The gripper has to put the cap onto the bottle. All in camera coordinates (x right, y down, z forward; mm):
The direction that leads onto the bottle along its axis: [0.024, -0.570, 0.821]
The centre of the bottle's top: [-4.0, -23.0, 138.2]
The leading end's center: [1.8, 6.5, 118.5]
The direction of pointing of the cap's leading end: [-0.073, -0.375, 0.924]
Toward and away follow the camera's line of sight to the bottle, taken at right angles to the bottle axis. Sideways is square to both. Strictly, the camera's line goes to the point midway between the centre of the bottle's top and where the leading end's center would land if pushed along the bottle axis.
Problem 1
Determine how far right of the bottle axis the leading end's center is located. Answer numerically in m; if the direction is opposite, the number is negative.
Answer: 0.0073
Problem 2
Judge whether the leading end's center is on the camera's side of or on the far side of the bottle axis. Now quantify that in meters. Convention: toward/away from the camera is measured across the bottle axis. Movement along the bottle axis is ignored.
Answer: 0.0126 m to the far side
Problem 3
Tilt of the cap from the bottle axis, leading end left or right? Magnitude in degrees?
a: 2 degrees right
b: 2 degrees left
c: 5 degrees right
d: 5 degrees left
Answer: d
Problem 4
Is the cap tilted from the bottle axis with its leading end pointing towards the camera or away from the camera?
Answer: Away
